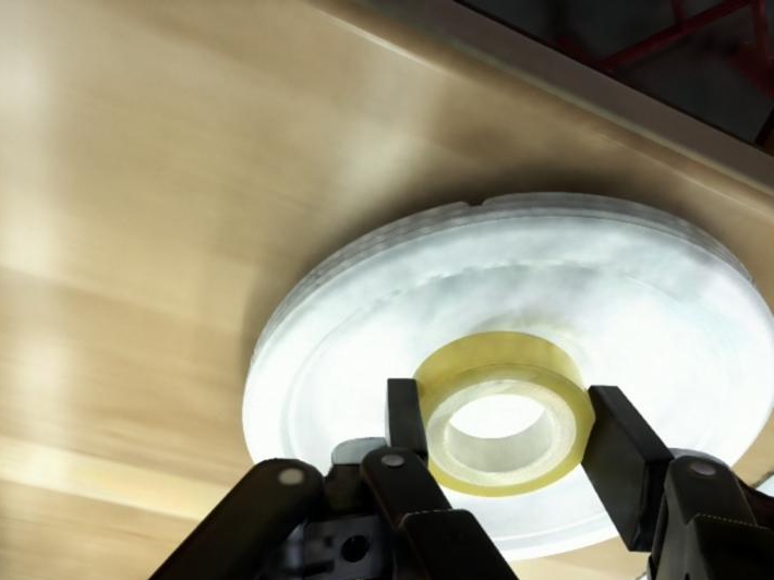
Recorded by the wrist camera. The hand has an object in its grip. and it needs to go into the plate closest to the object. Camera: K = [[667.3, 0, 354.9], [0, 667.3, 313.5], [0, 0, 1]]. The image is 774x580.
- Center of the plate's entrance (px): [502, 436]
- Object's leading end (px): [493, 400]
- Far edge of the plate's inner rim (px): [526, 545]
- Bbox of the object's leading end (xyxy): [406, 330, 584, 461]
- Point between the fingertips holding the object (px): [495, 412]
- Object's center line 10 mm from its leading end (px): [499, 428]
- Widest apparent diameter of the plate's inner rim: 459 px
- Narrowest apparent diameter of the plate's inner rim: 282 px
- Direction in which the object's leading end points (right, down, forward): [0.04, -0.57, 0.82]
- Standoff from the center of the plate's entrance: 8.3 mm
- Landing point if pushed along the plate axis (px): [488, 377]
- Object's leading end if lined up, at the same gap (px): [507, 459]

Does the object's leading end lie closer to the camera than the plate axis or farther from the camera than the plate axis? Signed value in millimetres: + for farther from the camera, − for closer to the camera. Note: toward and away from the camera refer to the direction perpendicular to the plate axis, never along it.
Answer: -27.0

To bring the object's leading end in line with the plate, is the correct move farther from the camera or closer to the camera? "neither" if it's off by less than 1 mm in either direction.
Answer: Farther

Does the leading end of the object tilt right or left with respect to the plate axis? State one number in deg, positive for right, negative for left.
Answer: 1

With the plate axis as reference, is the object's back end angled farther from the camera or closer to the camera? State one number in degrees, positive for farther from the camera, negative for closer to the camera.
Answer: -8

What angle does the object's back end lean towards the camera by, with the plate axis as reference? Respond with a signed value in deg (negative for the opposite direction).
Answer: 8
